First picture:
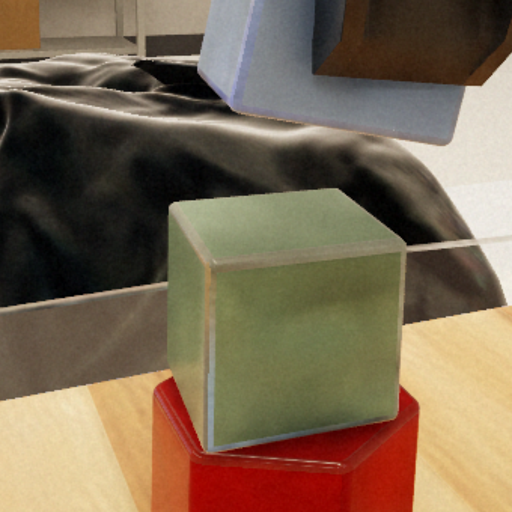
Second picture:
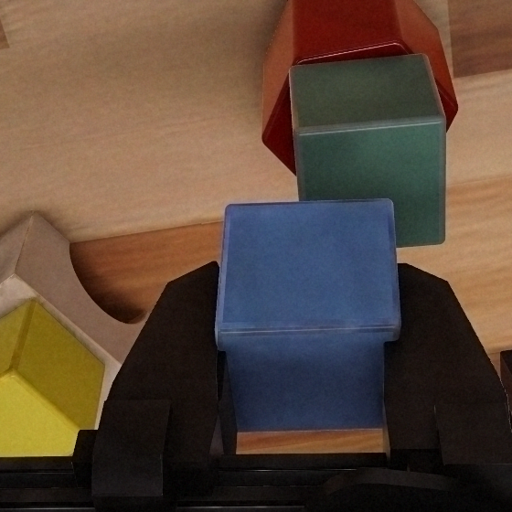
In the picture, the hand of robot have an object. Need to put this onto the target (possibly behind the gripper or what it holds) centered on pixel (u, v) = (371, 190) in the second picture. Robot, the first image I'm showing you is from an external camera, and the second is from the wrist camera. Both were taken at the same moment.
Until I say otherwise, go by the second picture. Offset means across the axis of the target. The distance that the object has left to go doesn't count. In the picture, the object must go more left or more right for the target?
More right

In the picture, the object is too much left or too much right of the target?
Too much left

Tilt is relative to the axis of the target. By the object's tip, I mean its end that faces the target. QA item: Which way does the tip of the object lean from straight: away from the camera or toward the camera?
The tip leans 12° toward the camera.

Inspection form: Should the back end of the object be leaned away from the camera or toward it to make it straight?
The back end should be leaned 12° toward the camera.

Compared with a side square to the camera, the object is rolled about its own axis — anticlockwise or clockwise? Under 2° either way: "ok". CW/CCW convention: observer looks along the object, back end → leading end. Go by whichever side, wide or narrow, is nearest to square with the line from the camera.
clockwise

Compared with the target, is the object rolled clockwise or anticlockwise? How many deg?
clockwise, 3°

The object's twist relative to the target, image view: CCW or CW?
CW
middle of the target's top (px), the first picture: (281, 219)
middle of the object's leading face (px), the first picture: (314, 110)
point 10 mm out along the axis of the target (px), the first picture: (282, 155)
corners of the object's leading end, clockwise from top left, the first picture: (194, 75), (378, 107), (453, 150), (228, 113)
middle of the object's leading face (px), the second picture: (307, 255)
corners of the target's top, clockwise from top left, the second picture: (292, 129), (448, 117), (444, 247), (301, 256)
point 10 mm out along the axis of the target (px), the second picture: (376, 218)
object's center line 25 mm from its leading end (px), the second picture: (315, 364)
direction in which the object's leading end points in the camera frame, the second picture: [0.00, -0.73, 0.68]
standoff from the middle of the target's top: 20 mm
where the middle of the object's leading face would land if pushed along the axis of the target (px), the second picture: (302, 197)
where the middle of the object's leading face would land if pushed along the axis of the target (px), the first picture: (312, 248)

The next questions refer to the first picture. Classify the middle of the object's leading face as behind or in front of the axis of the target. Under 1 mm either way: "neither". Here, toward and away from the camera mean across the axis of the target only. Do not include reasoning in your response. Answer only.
in front

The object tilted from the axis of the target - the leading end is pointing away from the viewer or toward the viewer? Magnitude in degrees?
toward, 4°
